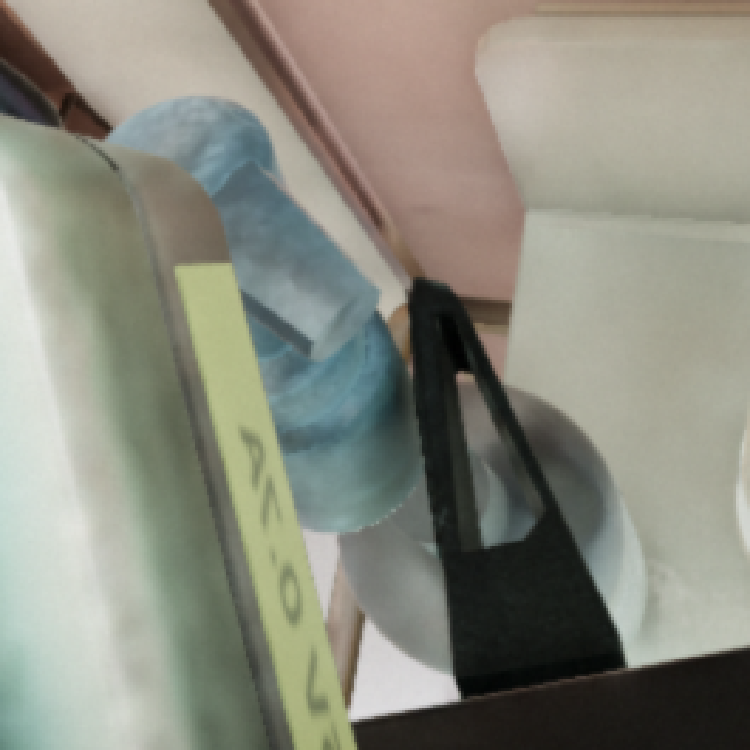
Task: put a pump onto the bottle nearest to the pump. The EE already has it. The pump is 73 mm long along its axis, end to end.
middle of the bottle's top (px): (435, 488)
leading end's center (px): (340, 444)
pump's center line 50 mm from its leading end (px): (228, 265)
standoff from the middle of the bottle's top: 0.0773 m
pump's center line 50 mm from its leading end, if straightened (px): (224, 354)
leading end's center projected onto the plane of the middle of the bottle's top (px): (440, 521)
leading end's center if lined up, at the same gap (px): (336, 400)
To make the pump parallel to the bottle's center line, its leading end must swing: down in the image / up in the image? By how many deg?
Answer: up, 14.0°
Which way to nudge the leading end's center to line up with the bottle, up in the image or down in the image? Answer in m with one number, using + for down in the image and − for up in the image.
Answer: -0.0070
